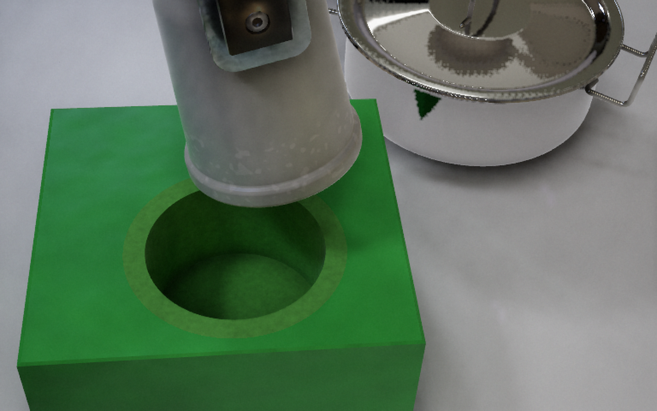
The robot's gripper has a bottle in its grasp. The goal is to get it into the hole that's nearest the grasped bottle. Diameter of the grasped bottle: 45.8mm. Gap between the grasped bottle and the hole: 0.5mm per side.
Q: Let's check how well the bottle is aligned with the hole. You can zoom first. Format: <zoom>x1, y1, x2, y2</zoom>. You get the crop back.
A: <zoom>90, 0, 480, 390</zoom>
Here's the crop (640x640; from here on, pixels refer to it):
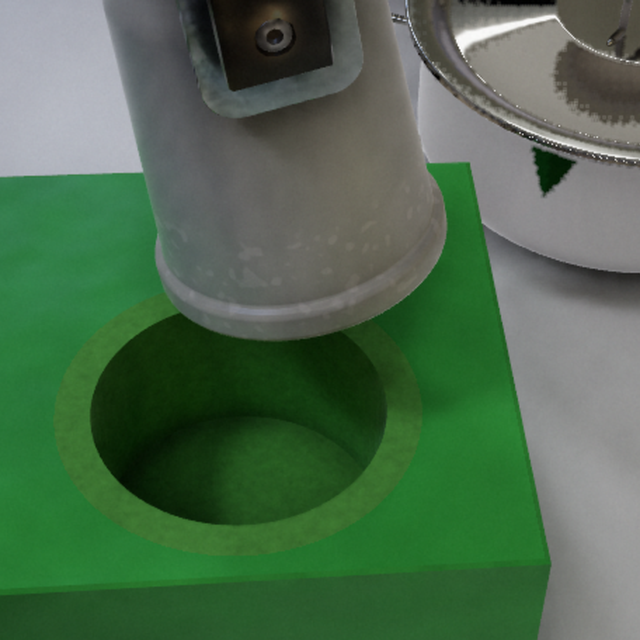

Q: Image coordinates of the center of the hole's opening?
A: (239, 407)

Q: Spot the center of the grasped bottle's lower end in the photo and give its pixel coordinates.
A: (304, 248)

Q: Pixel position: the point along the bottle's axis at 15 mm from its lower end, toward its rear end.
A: (285, 170)

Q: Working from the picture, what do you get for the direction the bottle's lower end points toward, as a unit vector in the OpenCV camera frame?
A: [0.15, 0.75, 0.64]

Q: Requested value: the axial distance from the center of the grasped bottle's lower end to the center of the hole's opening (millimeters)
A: 19.0 mm

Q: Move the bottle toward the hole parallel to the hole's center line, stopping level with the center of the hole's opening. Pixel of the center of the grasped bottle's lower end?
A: (303, 332)

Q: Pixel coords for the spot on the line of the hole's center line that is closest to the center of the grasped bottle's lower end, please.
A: (236, 323)

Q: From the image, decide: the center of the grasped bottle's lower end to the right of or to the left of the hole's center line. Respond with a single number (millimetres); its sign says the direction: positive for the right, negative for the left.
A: +10.5

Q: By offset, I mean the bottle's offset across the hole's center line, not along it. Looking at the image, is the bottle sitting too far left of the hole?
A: No

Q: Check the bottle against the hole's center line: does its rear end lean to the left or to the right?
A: left

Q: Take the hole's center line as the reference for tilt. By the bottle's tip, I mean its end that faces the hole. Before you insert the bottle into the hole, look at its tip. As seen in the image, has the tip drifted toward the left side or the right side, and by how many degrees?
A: The right side, 11 degrees

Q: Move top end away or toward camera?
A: toward

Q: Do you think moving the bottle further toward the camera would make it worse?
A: No
